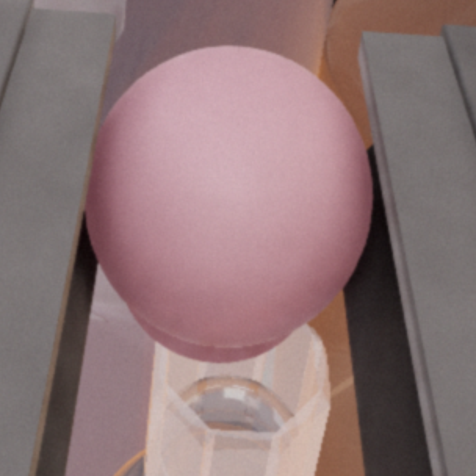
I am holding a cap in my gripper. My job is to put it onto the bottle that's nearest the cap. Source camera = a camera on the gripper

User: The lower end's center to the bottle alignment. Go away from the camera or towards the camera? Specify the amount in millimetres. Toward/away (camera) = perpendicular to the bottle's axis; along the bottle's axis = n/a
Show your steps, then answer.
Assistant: Lower end at [218, 264], bottle at [243, 361]
Gap along the axis ≈ 10.9 mm
Pushed straight on, it lands at [208, 338]
Its miss has a component of 16.5 px away from the camera
Scale that way ≈ 8.6 px/mm
Offset = 16.5 / 8.6 = 1.9 mm
Final answer: Towards, 1.9 mm
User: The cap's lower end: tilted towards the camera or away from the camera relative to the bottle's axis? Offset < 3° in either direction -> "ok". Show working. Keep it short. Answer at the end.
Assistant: Lower end at [218, 264]
20 mm back along its center line: [235, 144]
If it were straight, that would be at [239, 104]
The difference has a component of 35.4 px towards the camera
At about 7.85 px/mm, that's 35.4 / 7.85 = 4.5 mm
Its top leans asin(4.5 / 20) = 13° that way, so its lower end points away from the camera
Final answer: Away
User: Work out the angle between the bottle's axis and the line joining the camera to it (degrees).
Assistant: 37°
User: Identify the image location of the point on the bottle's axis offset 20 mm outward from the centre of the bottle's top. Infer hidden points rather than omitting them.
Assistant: [266, 217]
